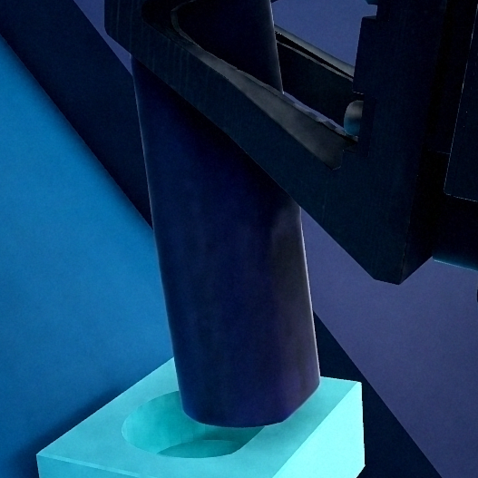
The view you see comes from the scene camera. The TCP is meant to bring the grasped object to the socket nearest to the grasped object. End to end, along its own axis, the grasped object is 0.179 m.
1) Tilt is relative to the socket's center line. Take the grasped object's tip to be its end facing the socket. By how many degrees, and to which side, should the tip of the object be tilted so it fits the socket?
3.4° to the left
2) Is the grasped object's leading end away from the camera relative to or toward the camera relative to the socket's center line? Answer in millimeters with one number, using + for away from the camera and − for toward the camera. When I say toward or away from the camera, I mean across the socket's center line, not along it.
-1.1
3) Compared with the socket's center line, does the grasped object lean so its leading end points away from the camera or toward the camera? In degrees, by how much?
2.0 degrees toward
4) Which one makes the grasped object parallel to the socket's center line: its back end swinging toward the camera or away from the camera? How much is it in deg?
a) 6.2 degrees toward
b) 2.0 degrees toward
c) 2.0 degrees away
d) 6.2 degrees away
b
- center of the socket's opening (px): (201, 419)
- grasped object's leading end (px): (252, 399)
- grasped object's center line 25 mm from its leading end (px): (238, 299)
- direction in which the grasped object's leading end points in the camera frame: [0.14, 0.97, 0.21]
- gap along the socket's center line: 4.7 mm
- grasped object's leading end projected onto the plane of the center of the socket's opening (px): (254, 417)
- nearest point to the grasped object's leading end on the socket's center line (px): (199, 401)
